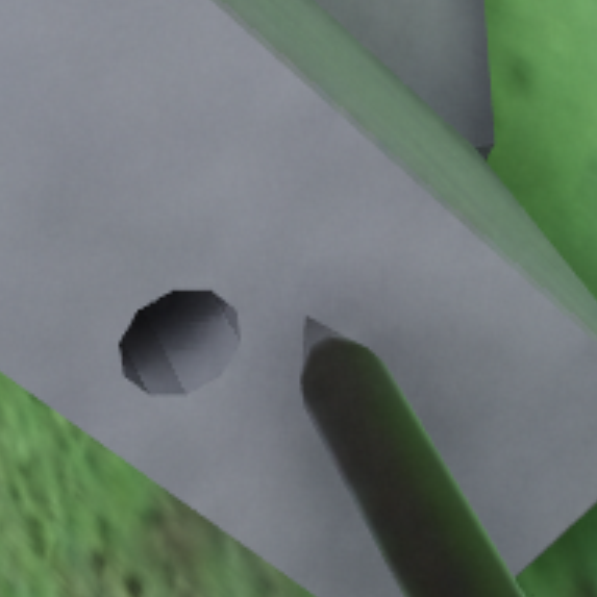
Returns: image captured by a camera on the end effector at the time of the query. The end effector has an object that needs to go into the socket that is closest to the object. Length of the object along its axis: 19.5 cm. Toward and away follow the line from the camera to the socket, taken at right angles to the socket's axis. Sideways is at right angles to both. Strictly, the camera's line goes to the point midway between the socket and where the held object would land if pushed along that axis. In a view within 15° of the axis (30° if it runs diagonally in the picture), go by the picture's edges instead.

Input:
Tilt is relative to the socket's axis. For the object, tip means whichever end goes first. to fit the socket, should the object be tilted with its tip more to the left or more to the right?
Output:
left
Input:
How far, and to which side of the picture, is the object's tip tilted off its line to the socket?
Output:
2° to the right
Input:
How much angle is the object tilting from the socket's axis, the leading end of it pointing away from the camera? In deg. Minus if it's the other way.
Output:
7
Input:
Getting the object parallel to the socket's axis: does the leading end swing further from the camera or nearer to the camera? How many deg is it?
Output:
Nearer, 7 degrees
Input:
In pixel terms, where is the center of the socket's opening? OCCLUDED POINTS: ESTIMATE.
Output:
(180, 343)
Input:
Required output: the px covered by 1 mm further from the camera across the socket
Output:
11.5
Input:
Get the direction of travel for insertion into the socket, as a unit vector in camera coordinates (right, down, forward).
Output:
[-0.31, -0.51, 0.80]
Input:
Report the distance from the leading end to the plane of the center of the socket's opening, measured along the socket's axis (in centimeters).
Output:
0.47 cm
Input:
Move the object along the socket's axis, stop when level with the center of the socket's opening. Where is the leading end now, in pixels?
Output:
(283, 280)
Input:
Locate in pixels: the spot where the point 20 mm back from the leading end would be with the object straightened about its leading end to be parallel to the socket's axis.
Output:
(409, 484)
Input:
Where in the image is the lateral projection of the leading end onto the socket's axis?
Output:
(199, 379)
